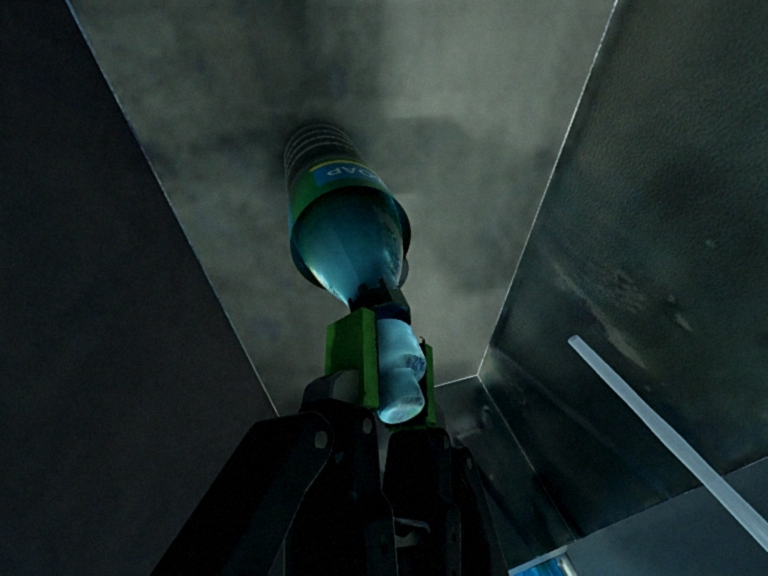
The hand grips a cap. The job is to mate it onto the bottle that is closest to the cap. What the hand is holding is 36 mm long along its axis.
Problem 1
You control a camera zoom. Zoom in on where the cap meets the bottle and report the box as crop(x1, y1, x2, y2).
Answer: crop(290, 240, 460, 410)
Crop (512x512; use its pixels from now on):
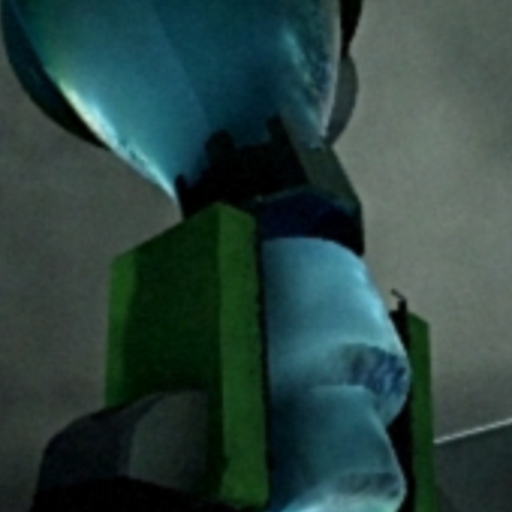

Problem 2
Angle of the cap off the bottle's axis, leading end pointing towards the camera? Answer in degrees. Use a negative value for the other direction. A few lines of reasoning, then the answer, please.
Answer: Leading end at (266, 310)
30 mm back along its center line: (327, 478)
If it were straight, that would be at (325, 479)
The difference has a component of 0.2 px nearer to the camera
At about 3.5 px/mm, that's 0.2 / 3.5 = 0.1 mm
Its tail end leans asin(0.1 / 30) = 0° that way
Answer: 0

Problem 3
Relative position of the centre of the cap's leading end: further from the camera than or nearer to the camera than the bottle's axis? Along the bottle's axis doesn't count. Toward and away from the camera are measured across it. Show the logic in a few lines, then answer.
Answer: Leading end at (266, 310), bottle at (283, 253)
Gap along the axis ≈ 4.4 mm
Pushed straight on, it lands at (259, 289)
Its miss has a component of 26.0 px further from the camera
Scale that way ≈ 3.96 px/mm
Offset = 26.0 / 3.96 = 6.6 mm
Answer: further

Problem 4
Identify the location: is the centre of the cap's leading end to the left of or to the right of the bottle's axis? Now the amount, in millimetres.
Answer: left, 5.6 mm
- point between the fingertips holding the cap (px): (290, 281)
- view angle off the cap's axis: 53°
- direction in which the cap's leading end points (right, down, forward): [-0.29, -0.62, 0.73]
